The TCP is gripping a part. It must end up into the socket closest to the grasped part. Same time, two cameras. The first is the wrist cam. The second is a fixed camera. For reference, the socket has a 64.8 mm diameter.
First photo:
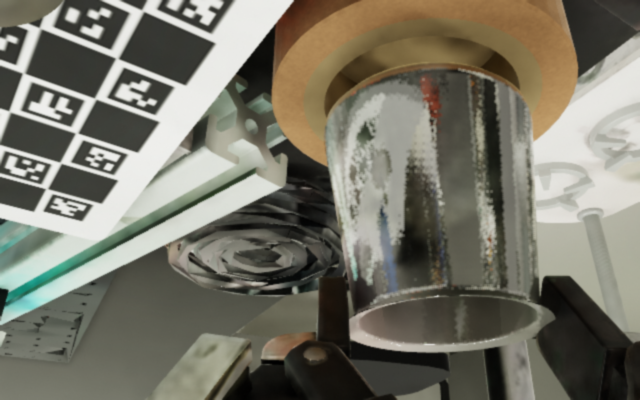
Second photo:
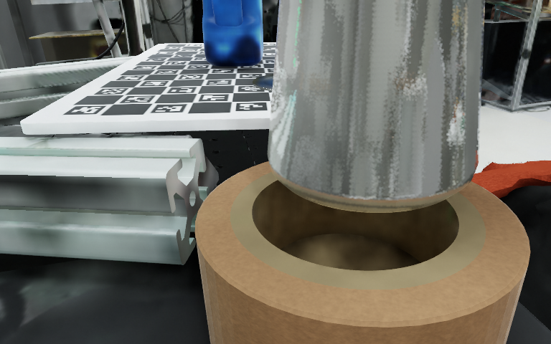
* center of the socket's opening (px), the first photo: [420, 105]
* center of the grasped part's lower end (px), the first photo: [423, 118]
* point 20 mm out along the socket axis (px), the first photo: [424, 154]
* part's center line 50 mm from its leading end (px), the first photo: [436, 265]
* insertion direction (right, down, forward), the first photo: [0.01, -0.87, 0.49]
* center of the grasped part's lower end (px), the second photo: [365, 169]
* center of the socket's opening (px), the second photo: [350, 206]
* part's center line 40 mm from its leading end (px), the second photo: [371, 41]
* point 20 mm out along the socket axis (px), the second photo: [353, 149]
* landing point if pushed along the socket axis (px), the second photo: [363, 199]
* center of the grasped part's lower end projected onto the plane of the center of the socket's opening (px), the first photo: [420, 91]
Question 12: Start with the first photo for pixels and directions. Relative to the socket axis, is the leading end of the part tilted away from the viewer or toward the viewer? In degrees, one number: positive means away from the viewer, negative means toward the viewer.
-1.9
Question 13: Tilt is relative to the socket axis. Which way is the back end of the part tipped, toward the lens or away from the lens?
Away from the lens
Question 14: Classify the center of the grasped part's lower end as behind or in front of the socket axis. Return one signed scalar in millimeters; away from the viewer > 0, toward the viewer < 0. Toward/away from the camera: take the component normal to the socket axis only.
-7
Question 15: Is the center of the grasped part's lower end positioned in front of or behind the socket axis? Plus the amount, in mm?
in front, 7 mm
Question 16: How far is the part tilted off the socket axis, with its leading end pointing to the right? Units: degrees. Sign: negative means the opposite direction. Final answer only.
0.4
